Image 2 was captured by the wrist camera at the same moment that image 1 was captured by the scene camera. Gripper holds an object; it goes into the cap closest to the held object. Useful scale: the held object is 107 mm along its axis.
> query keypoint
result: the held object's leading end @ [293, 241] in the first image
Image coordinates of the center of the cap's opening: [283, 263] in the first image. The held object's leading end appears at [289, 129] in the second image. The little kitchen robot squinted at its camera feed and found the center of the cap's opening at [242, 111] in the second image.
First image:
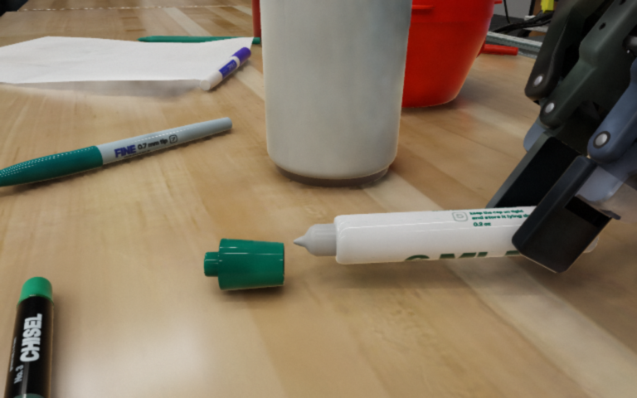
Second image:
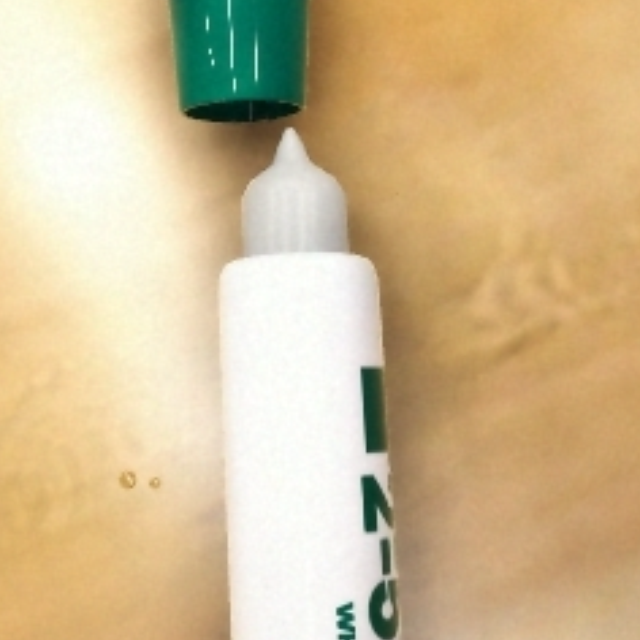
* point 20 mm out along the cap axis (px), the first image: [340, 263]
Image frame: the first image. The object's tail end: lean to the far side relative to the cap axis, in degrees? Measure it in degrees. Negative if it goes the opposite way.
-1
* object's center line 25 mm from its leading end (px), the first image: [362, 238]
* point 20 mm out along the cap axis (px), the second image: [248, 280]
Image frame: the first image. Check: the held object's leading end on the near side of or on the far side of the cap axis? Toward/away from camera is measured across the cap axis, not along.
far side
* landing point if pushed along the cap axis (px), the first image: [283, 241]
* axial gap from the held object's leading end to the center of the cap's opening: 3.4 mm
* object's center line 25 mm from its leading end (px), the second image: [301, 352]
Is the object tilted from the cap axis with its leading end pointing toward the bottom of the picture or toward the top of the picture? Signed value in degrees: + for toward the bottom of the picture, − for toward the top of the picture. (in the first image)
2
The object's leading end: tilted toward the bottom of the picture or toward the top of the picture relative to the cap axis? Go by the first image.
down
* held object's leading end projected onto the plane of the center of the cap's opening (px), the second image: [288, 100]
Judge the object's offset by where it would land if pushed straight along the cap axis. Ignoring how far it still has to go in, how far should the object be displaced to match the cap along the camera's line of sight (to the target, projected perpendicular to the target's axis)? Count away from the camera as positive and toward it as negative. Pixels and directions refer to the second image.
+5.9 mm
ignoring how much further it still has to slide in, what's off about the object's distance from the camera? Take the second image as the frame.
it's too close
